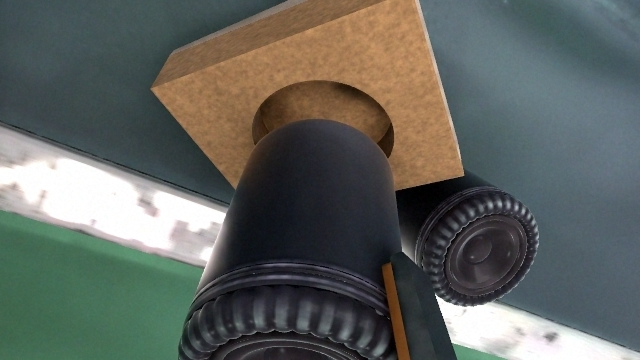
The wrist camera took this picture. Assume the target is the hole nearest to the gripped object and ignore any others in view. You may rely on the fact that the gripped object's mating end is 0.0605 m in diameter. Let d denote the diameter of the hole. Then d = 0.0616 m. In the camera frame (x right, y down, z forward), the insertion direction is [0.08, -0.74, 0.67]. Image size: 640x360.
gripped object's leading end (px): (319, 179)
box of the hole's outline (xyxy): [252, 80, 394, 187]
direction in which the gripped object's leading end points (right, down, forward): [0.08, -0.60, 0.80]
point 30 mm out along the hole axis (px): (316, 192)
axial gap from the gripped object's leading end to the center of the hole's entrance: 19 mm
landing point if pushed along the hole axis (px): (322, 147)
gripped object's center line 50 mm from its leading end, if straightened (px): (307, 288)

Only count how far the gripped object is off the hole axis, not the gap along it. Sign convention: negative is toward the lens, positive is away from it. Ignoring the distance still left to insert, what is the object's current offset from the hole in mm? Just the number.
4

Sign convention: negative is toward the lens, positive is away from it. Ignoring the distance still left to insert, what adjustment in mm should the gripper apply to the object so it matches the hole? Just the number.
-4

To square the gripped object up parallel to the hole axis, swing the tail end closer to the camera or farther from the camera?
farther
